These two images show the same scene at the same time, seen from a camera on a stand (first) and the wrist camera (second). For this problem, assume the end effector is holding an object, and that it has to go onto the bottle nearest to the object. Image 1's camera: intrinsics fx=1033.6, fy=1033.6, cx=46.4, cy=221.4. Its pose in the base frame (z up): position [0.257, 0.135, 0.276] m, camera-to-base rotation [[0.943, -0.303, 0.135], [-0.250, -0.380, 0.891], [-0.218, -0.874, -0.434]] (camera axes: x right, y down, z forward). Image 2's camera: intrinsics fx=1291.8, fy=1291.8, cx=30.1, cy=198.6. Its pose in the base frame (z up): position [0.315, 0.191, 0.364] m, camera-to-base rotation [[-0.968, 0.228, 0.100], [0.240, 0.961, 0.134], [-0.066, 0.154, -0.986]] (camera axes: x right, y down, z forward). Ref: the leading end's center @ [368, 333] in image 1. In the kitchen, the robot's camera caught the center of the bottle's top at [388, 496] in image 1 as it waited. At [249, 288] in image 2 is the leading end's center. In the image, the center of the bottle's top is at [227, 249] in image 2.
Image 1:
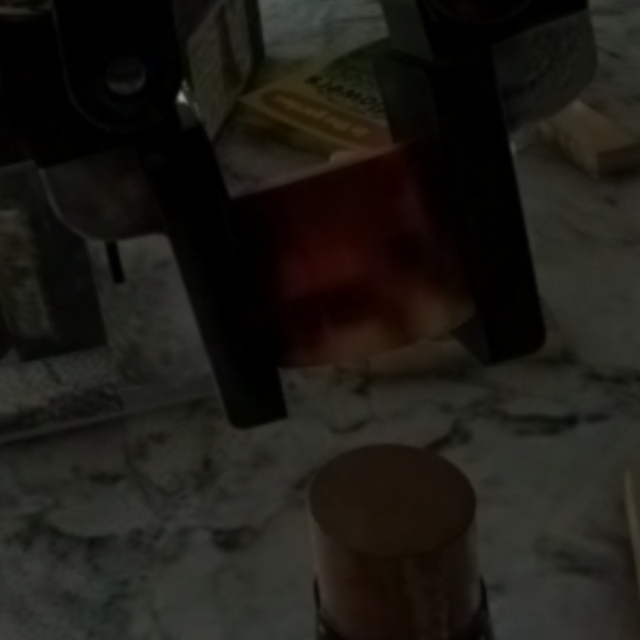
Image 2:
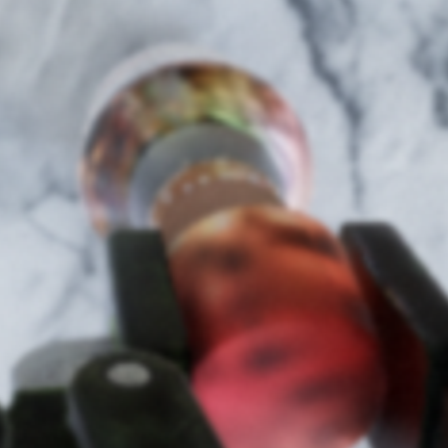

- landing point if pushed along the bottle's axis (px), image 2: [231, 249]
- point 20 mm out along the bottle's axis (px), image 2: [240, 278]
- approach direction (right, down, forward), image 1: [0.22, 0.87, 0.43]
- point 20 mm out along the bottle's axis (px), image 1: [376, 372]
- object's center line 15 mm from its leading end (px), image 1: [330, 214]
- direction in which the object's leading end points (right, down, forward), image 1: [0.30, 0.95, 0.02]
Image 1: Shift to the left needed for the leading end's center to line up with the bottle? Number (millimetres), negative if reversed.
-1
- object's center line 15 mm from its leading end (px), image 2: [272, 365]
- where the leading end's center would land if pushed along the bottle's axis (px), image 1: [384, 496]
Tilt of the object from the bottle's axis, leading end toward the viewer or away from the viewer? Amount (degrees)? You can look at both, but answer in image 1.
23 degrees toward
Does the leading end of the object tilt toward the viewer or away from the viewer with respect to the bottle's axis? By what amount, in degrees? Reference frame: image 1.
23 degrees toward
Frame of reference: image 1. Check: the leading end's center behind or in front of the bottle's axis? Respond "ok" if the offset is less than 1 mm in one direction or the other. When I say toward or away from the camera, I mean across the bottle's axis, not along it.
ok
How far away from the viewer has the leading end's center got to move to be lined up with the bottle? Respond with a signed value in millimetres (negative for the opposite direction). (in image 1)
0
